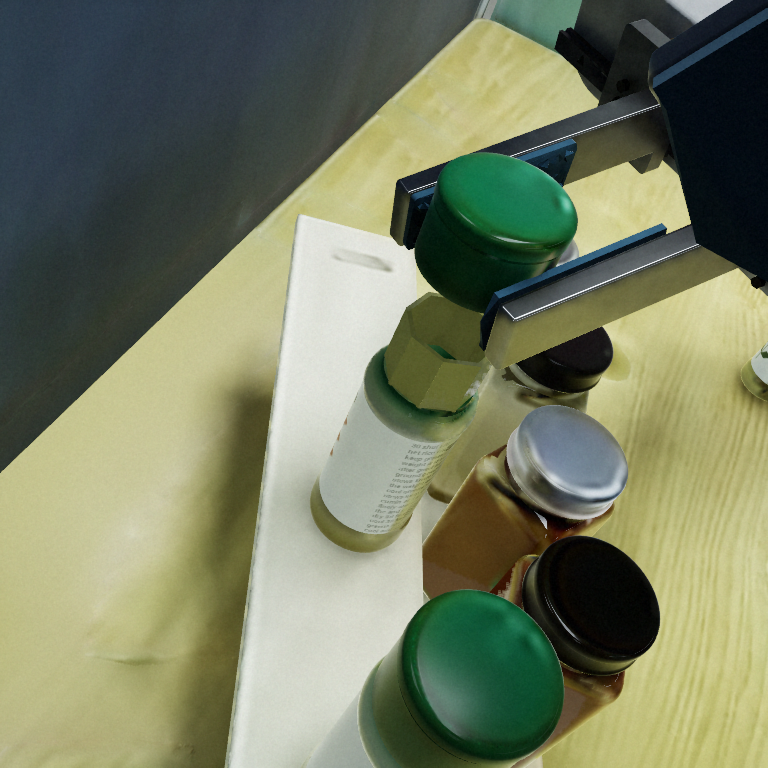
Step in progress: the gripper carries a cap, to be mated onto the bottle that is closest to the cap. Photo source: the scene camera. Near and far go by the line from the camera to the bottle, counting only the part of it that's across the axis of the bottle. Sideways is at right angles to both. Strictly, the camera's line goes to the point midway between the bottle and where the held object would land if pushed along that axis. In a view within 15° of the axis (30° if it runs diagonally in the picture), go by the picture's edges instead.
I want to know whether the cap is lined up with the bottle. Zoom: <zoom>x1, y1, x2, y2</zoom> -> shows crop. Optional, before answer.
<zoom>340, 140, 600, 400</zoom>
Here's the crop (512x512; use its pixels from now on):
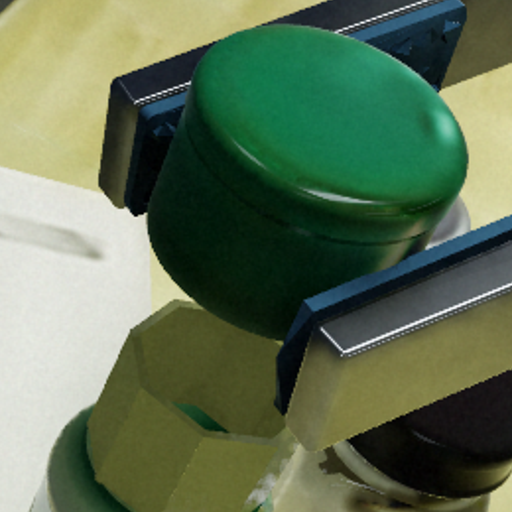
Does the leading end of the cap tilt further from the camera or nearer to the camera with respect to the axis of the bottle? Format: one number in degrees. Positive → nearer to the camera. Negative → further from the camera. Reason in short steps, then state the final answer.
Leading end at (272, 249)
20 mm back along its center line: (327, 130)
If it were straight, that would be at (335, 129)
The difference has a component of 4.3 px nearer to the camera
At about 4.44 px/mm, that's 4.3 / 4.44 = 1.0 mm
Its top leans asin(1.0 / 20) = 3° that way, so its leading end points further from the camera
Answer: -3
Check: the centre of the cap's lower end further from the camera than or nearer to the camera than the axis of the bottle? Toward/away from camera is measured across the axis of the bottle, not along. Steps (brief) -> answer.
Leading end at (272, 249), bottle at (225, 370)
Gap along the axis ≈ 24.4 mm
Pushed straight on, it lands at (205, 377)
Its miss has a component of 14.9 px nearer to the camera
Scale that way ≈ 4.62 px/mm
Offset = 14.9 / 4.62 = 3.2 mm
Answer: nearer
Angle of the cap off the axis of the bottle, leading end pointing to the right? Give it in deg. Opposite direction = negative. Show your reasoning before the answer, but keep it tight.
Leading end at (272, 249)
20 mm back along its center line: (327, 130)
If it were straight, that would be at (335, 129)
The difference has a component of 7.1 px to the left
At about 8.26 px/mm, that's 7.1 / 8.26 = 0.9 mm
Its top leans asin(0.9 / 20) = 3° that way, so its leading end points to the right
Answer: 3
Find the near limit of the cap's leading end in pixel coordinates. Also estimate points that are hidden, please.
(230, 327)
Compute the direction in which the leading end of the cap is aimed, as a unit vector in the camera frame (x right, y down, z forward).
[-0.25, 0.62, 0.74]
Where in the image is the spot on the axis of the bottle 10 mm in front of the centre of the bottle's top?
(251, 321)
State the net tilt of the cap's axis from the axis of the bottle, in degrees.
4
